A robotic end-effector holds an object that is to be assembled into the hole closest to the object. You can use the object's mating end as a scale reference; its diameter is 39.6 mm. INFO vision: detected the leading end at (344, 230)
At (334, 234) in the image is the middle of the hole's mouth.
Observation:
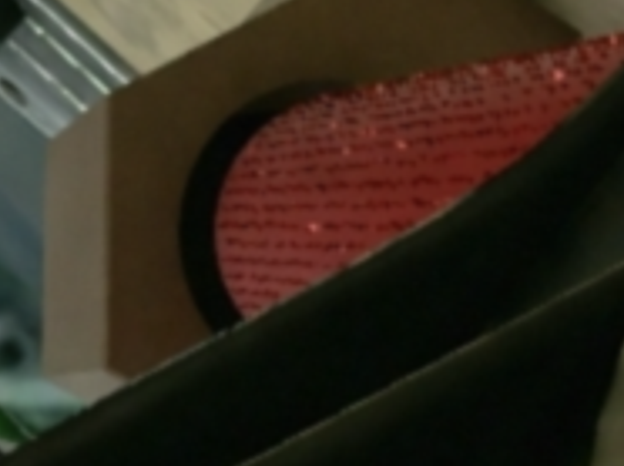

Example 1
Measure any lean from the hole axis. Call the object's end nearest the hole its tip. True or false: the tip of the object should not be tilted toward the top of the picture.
True

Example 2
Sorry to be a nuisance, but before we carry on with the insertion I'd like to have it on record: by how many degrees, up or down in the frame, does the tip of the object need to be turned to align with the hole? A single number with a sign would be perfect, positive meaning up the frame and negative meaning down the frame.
-5.2°

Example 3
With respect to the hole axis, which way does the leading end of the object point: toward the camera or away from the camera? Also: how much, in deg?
1.4° away

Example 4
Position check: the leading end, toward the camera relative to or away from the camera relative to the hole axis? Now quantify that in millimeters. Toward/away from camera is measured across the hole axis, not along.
0.8 mm away

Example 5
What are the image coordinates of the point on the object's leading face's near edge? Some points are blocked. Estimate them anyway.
(218, 267)

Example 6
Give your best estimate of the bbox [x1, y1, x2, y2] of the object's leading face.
[213, 98, 467, 363]

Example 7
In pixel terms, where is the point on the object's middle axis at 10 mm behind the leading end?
(366, 230)

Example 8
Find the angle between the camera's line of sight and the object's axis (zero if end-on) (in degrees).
17.6

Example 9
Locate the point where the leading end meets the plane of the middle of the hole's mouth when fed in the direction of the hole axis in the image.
(339, 232)

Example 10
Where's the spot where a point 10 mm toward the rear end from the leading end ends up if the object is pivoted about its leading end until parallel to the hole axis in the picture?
(366, 224)
